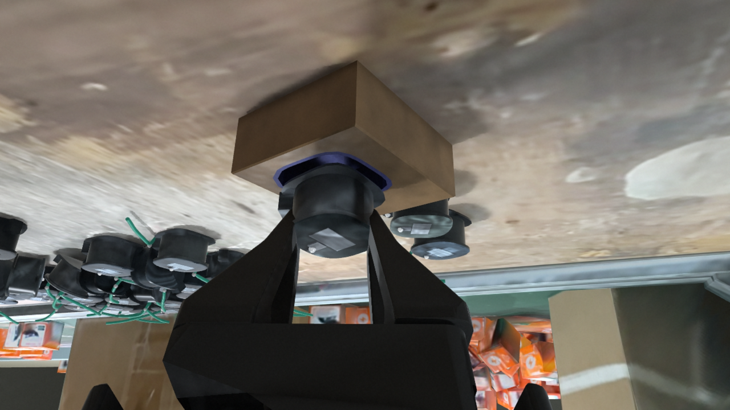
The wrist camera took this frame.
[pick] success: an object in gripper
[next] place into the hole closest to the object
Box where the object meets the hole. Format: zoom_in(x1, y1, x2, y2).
zoom_in(250, 70, 450, 270)
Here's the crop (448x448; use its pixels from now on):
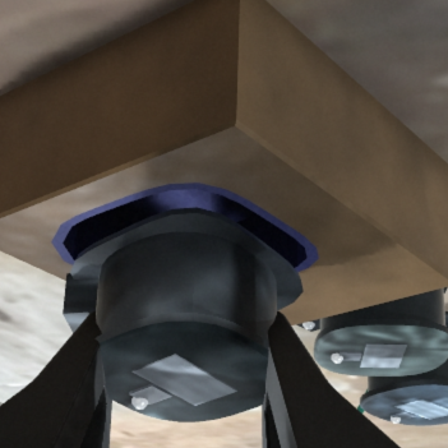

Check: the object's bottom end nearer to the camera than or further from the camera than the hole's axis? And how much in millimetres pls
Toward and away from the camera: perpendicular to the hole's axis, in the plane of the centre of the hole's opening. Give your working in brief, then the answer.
Leading end at (181,278), hole at (181,249)
Gap along the axis ≈ 3.9 mm
Pushed straight in, it lands at (182,258)
Its miss has a component of 8.9 px further from the camera
Scale that way ≈ 2.36 px/mm
Offset = 8.9 / 2.36 = 3.8 mm
=> further, 3.8 mm

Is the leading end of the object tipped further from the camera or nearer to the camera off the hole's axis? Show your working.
If it were straight, the object would be seen about 66° from end-on
It's seen about 57° from end-on
Its back end leans 66 - 57 = 9° nearer to the camera, so its leading end points further from the camera
=> further

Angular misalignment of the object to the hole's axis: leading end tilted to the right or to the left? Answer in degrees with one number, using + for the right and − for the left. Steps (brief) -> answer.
Leading end at (181,278)
20 mm back along its center line: (178,376)
If it were straight, that would be at (176,383)
The difference has a component of 1.6 px to the right
At about 5.83 px/mm, that's 1.6 / 5.83 = 0.3 mm
Its back end leans asin(0.3 / 20) = 1° that way, so its leading end points to the left
=> -1
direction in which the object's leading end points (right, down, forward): [-0.01, -0.86, 0.52]
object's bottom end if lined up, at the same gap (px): (180,269)
